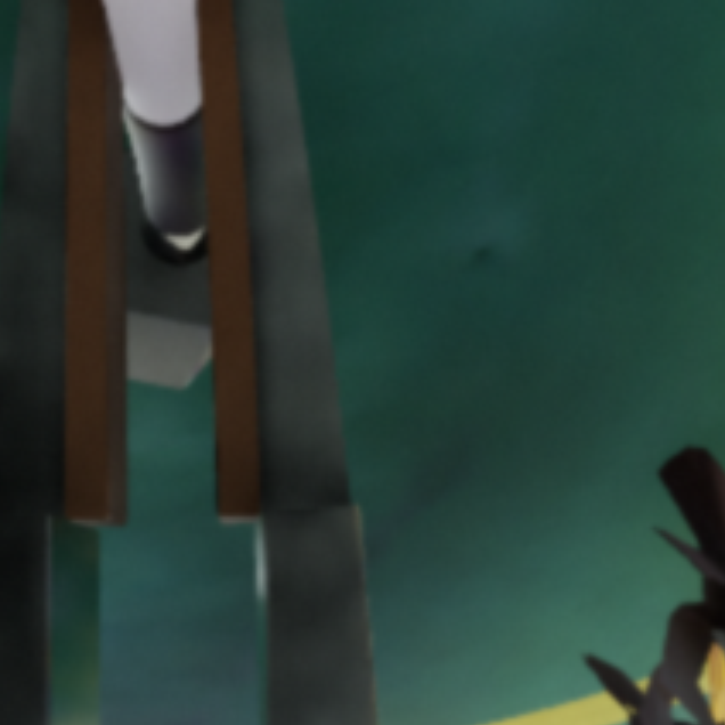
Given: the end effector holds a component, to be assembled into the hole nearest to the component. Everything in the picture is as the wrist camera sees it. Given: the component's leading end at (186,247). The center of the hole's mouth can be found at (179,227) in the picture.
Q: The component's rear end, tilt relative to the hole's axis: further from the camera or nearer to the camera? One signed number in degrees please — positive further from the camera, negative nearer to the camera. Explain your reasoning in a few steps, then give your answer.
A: Leading end at (186,247)
50 mm back along its center line: (168,118)
If it were straight, that would be at (232,106)
The difference has a component of 28.0 px nearer to the camera
At about 8.4 px/mm, that's 28.0 / 8.4 = 3.3 mm
Its rear end leans asin(3.3 / 50) = 4° that way, so its leading end points further from the camera
=> -4
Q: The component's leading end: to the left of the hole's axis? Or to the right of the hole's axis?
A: right
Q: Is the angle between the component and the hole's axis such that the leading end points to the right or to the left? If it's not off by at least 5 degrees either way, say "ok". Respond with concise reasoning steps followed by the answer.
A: Leading end at (186,247)
50 mm back along its center line: (168,118)
If it were straight, that would be at (232,106)
The difference has a component of 57.5 px to the left
At about 9.3 px/mm, that's 57.5 / 9.3 = 6.2 mm
Its rear end leans asin(6.2 / 50) = 7° that way, so its leading end points to the right
=> right
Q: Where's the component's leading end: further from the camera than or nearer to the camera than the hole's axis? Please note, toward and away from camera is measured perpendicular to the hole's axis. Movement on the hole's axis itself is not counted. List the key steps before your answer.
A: Leading end at (186,247), hole at (179,227)
Gap along the axis ≈ 1.1 mm
Pushed straight in, it lands at (185,249)
Its miss has a component of 19.8 px nearer to the camera
Scale that way ≈ 6.19 px/mm
Offset = 19.8 / 6.19 = 3.2 mm
=> nearer
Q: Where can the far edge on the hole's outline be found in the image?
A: (190,192)
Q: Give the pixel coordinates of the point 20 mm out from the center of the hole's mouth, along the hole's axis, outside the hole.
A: (193,180)
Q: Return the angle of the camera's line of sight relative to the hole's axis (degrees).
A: 19 degrees
